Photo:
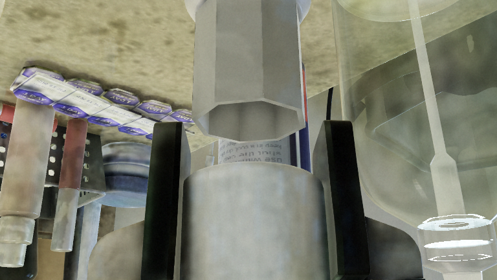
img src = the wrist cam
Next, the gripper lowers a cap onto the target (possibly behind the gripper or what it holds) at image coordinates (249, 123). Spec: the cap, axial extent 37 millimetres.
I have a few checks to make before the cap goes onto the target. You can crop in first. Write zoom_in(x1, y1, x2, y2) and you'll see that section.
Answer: zoom_in(150, 30, 400, 280)
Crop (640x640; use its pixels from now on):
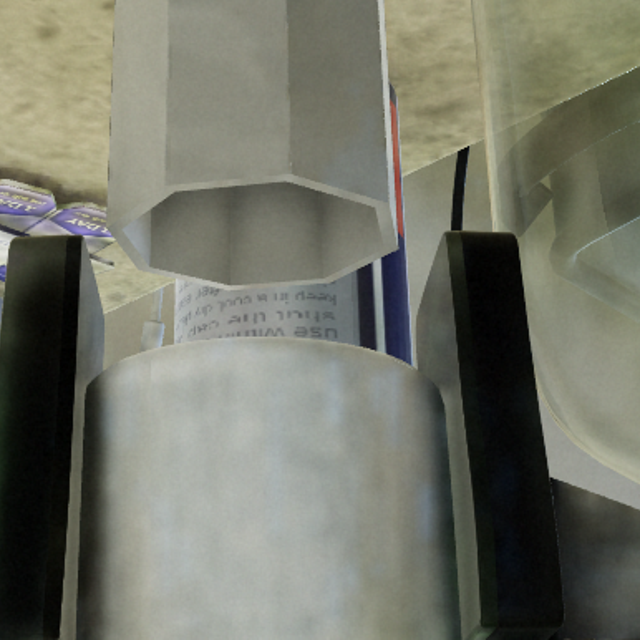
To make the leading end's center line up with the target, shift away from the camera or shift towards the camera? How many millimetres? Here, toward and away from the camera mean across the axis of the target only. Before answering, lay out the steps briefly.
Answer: Leading end at (261, 394), target at (255, 238)
Gap along the axis ≈ 15.7 mm
Pushed straight on, it lands at (259, 247)
Its miss has a component of 8.2 px away from the camera
Scale that way ≈ 3.8 px/mm
Offset = 8.2 / 3.8 = 2.2 mm
=> 2.2 mm towards
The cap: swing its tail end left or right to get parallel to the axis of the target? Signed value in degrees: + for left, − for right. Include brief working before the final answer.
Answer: Leading end at (261, 394)
20 mm back along its center line: (263, 601)
If it were straight, that would be at (264, 603)
The difference has a component of 1.2 px left
At about 10.89 px/mm, that's 1.2 / 10.89 = 0.1 mm
Its tail end leans asin(0.1 / 20) = 0° that way
=> 0
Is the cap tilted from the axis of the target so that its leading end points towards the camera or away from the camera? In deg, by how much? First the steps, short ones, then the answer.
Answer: Leading end at (261, 394)
20 mm back along its center line: (263, 601)
If it were straight, that would be at (264, 603)
The difference has a component of 1.4 px towards the camera
At about 1.12 px/mm, that's 1.4 / 1.12 = 1.2 mm
Its tail end leans asin(1.2 / 20) = 3° that way, so its leading end points away from the camera
=> 3° away
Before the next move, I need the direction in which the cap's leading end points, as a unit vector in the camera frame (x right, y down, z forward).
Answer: [0.00, -0.91, 0.42]
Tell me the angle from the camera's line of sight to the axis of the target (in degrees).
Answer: 67
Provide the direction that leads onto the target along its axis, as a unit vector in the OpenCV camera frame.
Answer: [-0.01, -0.93, 0.36]
